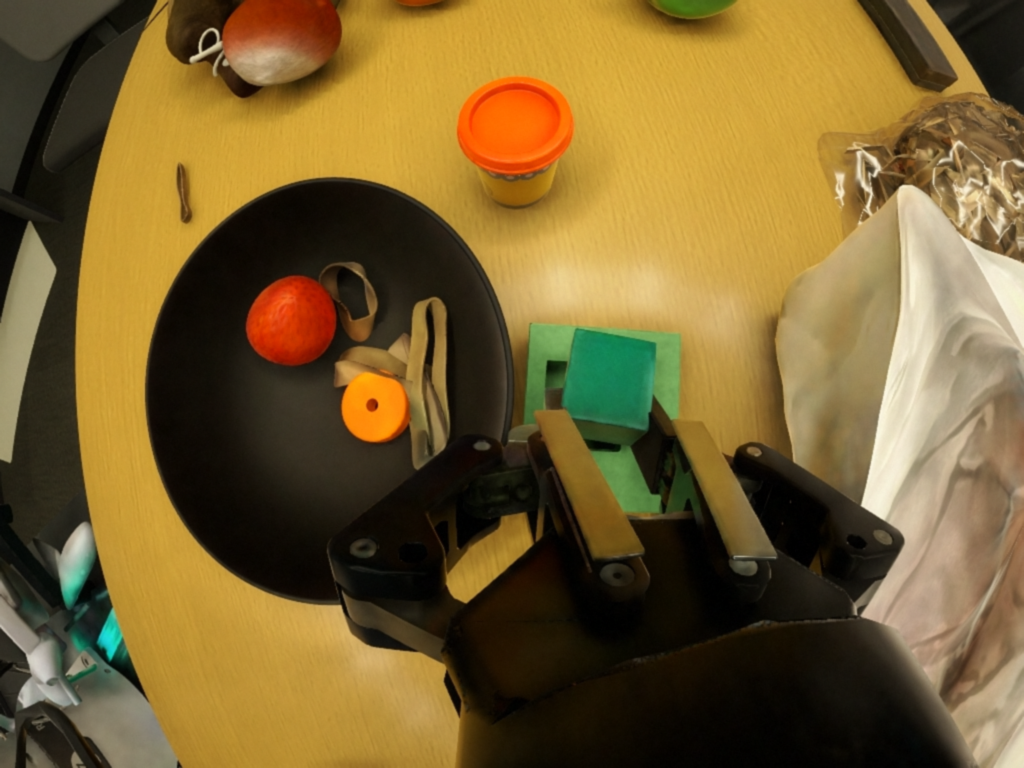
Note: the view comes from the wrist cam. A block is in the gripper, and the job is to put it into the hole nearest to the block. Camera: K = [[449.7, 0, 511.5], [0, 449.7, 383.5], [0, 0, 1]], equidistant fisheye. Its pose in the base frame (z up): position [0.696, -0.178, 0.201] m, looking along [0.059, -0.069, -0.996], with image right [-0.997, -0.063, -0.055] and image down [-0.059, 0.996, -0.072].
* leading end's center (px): (599, 399)
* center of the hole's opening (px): (583, 406)
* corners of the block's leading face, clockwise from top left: (568, 353), (640, 366), (631, 447), (554, 433)
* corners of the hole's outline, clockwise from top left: (545, 359), (625, 364), (620, 452), (540, 448)
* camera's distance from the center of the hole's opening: 18.6 cm
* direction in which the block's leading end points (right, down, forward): [0.03, 0.34, 0.94]
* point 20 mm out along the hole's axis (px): (589, 405)
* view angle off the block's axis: 20°
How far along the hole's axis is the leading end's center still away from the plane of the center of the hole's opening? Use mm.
Unclear when looking along the axis: probably 0 to 11 mm. A look from the side would settle it.
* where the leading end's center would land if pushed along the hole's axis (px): (597, 399)
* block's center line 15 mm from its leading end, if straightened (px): (605, 397)
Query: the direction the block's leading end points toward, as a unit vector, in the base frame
[0.01, 0.27, -0.96]
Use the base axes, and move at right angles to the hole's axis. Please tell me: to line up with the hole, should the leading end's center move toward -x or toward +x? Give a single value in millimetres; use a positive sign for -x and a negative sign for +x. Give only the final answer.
-5
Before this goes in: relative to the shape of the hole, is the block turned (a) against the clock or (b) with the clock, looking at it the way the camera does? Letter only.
b
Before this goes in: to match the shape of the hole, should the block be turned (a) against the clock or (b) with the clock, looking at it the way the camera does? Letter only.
a
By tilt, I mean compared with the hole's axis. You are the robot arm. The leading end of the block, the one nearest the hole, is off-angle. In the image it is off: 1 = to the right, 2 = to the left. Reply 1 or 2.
2
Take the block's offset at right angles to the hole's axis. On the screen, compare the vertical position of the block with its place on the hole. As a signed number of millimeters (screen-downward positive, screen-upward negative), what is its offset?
-3 mm
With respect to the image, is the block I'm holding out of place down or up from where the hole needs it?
up
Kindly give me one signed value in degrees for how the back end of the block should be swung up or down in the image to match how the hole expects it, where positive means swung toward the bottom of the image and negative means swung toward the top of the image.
+16°
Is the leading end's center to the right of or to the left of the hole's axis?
right
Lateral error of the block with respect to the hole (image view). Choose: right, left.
Right
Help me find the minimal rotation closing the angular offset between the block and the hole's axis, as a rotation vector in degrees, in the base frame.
[-16, 1, 0]
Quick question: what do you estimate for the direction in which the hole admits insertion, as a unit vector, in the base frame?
[0.00, 0.00, -1.00]
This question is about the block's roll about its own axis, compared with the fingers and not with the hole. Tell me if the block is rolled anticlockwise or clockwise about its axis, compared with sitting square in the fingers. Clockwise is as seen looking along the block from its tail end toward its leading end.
clockwise
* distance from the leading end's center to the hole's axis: 6 mm
